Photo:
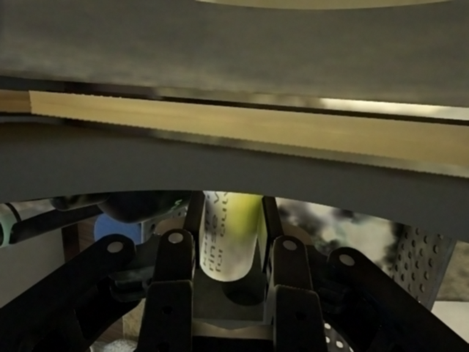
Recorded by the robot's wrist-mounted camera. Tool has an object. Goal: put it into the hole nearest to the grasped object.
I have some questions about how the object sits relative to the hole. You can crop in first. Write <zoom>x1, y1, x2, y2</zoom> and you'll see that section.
<zoom>140, 160, 330, 350</zoom>
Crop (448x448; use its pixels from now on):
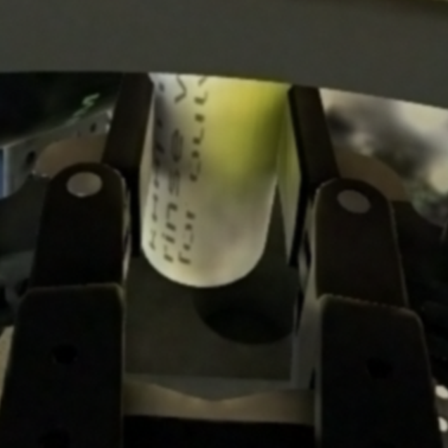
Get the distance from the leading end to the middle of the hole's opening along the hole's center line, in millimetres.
21.7 mm
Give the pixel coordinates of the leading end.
[201, 244]
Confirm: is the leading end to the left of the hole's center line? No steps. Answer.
yes
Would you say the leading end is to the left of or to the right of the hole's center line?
left
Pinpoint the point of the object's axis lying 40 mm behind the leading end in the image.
[213, 117]
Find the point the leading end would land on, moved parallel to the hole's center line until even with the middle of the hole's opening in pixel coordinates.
[197, 295]
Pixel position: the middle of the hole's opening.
[249, 291]
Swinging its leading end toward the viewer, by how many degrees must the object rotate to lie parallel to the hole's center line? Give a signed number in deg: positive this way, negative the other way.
-4
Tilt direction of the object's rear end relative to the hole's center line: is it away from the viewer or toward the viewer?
away
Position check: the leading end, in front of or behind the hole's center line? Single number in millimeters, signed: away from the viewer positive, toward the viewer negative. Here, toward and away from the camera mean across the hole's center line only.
-3.6
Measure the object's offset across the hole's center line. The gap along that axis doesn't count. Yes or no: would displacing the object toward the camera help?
No
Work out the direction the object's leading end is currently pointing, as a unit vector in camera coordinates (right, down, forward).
[-0.08, 0.87, 0.48]
